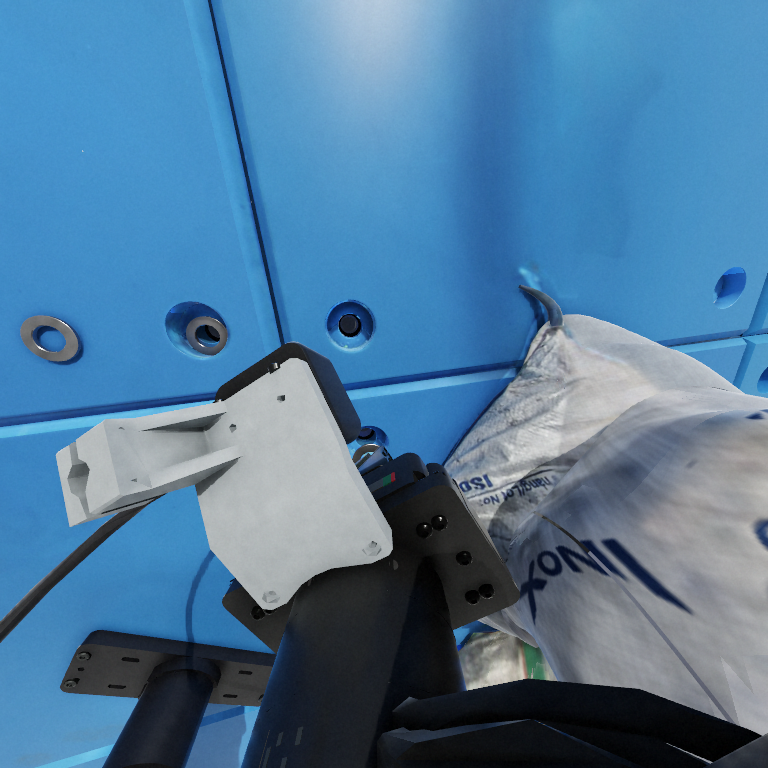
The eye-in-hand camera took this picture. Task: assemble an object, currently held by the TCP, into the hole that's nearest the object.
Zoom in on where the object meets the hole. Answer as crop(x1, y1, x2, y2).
crop(310, 390, 410, 490)
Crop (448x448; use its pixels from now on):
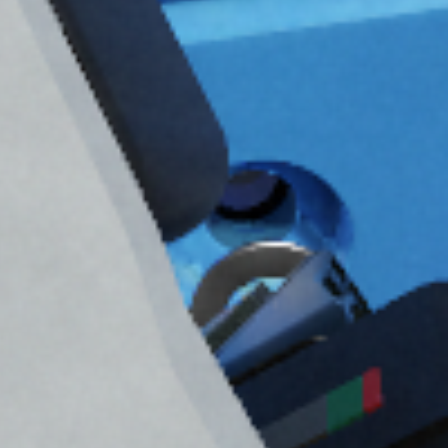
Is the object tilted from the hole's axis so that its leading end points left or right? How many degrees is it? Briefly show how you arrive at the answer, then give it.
Leading end at (270, 317)
10 mm back along its center line: (272, 342)
If it were straight, that would be at (276, 351)
The difference has a component of 3.0 px left
At about 5.81 px/mm, that's 3.0 / 5.81 = 0.5 mm
Its tail end leans asin(0.5 / 10) = 3° that way, so its leading end points right
Answer: Right, 3 deg
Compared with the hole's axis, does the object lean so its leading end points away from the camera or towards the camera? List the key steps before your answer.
If it were straight, the object would be seen about 34° from end-on
It's seen about 25° from end-on
Its tail end leans 34 - 25 = 9° towards the camera, so its leading end points away from the camera
Answer: Away
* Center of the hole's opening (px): (258, 247)
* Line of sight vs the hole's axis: 31 deg
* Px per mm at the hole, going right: 4.8
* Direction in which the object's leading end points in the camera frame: [-0.09, -0.11, 0.99]
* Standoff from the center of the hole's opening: 27.3 mm
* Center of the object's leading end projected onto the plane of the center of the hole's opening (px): (256, 241)
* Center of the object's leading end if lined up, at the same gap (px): (273, 325)
